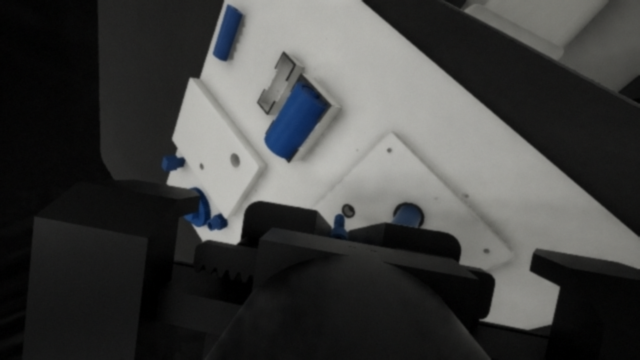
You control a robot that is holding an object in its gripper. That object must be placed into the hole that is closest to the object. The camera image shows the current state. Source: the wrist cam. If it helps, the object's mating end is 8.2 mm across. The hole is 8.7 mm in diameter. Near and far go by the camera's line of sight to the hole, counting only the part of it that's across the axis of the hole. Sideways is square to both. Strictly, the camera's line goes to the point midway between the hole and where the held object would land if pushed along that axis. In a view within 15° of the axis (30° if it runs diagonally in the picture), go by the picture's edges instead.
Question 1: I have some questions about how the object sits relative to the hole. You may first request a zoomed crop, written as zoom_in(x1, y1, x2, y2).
zoom_in(270, 160, 370, 260)
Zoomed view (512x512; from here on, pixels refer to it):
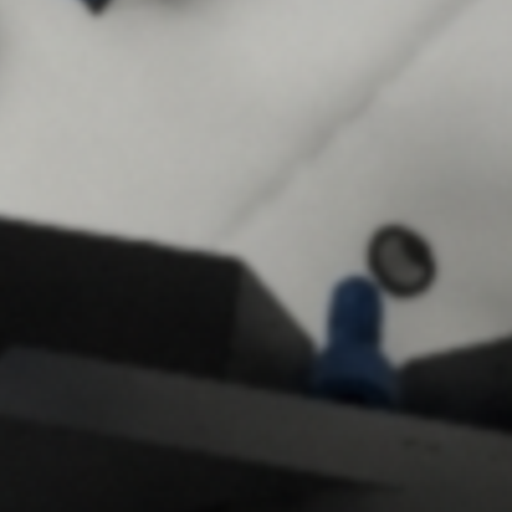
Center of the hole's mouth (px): [400, 261]
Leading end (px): [356, 298]
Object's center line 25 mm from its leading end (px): [351, 399]
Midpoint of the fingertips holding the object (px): [358, 388]
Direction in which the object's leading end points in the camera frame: [0.12, -0.38, 0.92]
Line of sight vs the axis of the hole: 32°
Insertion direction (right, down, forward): [0.53, -0.20, 0.82]
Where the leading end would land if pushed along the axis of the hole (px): [403, 262]
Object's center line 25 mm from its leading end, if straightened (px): [274, 362]
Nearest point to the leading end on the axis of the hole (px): [353, 298]
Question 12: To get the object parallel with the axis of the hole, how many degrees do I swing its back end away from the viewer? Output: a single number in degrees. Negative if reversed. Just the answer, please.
12
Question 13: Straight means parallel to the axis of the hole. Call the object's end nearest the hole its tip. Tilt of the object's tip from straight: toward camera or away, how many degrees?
Away, 12°
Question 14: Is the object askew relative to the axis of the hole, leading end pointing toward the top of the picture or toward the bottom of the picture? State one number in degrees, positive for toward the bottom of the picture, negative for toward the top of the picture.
-24
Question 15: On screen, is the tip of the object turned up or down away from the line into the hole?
up
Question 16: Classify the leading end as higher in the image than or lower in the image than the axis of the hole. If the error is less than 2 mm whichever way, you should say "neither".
neither
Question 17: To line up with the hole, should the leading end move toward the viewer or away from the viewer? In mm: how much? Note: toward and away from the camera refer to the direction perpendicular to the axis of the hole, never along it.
Away, 0.5 mm
